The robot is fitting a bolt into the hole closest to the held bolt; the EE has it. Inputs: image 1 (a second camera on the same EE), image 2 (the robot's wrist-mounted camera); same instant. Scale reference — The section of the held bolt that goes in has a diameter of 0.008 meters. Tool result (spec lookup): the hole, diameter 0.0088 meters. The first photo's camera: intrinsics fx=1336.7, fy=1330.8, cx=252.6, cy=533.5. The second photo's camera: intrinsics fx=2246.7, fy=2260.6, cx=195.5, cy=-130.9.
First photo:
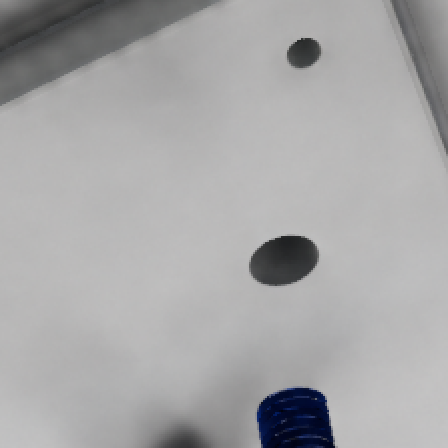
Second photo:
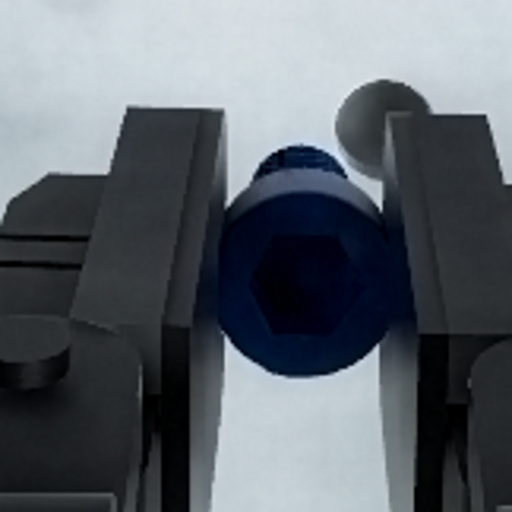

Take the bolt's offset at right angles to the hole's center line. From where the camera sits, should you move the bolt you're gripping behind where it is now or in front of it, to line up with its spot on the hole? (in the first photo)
Behind
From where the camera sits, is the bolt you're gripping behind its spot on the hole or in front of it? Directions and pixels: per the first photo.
In front
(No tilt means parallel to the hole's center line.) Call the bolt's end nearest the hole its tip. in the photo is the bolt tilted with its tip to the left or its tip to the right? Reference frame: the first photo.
right
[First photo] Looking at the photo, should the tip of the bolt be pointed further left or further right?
It should be pointed further left.
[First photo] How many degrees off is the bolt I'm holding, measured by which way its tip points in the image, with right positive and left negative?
4°
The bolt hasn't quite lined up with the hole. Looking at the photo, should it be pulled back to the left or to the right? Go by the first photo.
It should be pulled back to the right.
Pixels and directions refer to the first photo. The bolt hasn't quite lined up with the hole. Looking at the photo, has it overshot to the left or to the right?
It has overshot to the left.
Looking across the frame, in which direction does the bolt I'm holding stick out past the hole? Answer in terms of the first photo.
To the left.
